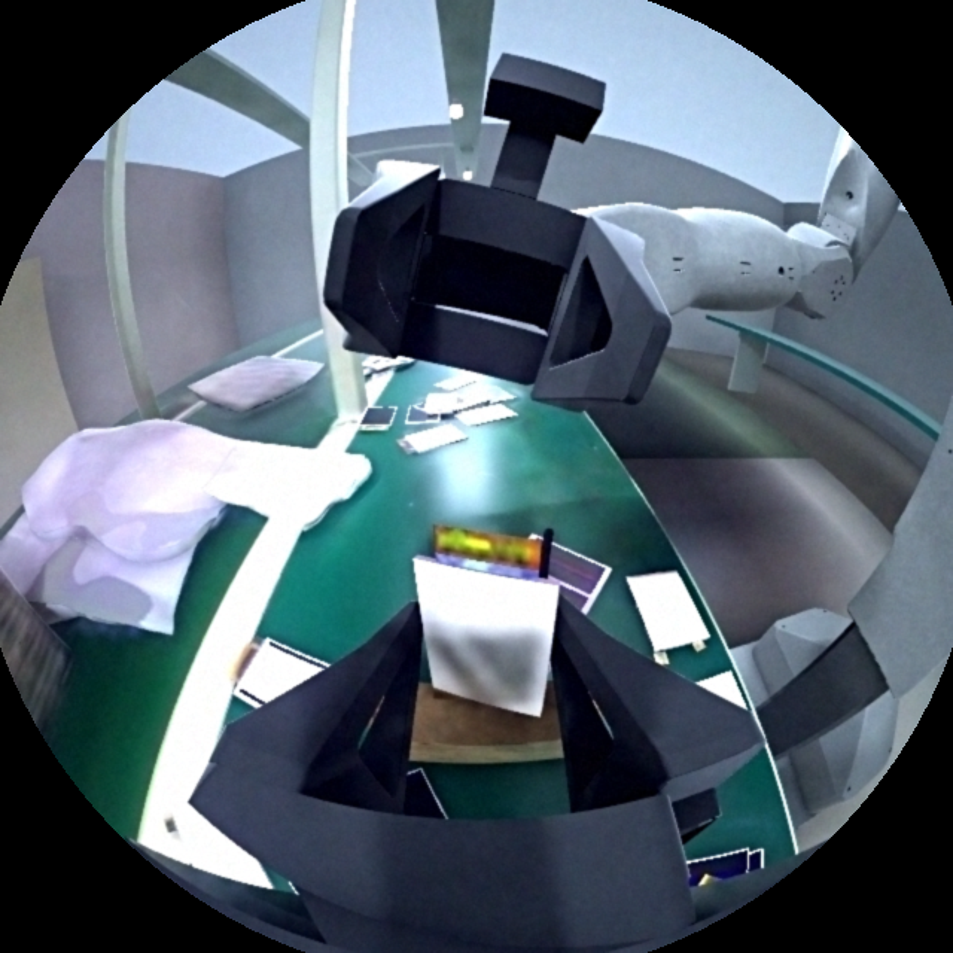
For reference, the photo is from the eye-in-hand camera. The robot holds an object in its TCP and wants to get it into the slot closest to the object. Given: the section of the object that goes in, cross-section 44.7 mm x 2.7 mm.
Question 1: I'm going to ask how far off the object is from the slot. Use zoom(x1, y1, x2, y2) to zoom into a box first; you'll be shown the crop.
zoom(290, 460, 610, 780)
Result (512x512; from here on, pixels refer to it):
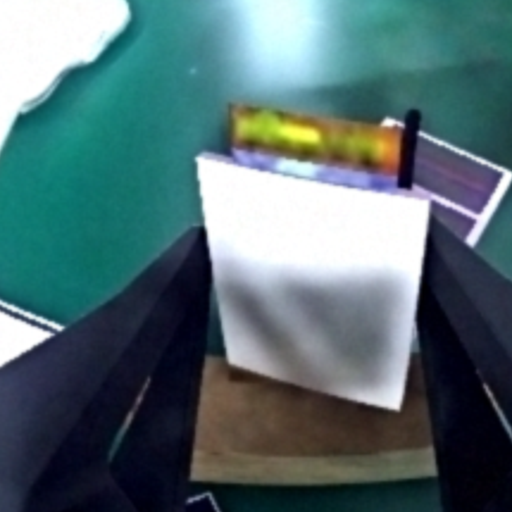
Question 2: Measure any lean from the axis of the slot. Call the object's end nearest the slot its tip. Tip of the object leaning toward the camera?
Yes
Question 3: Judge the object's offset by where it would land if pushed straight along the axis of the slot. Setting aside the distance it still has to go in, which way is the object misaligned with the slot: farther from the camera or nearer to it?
Nearer
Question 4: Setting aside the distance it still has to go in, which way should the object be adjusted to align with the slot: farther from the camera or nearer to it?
Farther
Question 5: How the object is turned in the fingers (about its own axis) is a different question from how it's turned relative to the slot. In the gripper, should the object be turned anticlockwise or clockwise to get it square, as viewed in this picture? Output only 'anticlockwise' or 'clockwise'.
anticlockwise
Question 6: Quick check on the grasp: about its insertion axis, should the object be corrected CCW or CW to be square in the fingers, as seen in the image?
CCW
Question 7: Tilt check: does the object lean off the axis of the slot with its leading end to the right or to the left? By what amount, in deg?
Right, 1 deg
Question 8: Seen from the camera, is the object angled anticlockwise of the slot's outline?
No
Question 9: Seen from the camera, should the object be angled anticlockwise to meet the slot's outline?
Yes
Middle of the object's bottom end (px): (312, 385)
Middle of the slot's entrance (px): (315, 376)
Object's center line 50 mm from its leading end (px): (310, 235)
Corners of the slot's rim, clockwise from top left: (228, 369), (402, 365), (403, 378), (227, 381)
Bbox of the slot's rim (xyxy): [227, 365, 403, 381]
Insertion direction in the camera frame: [0.01, 0.83, 0.55]
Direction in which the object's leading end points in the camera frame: [0.02, 0.95, 0.31]
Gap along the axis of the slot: 8 mm
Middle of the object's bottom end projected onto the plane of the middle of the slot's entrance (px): (312, 395)
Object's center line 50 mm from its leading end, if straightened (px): (314, 290)
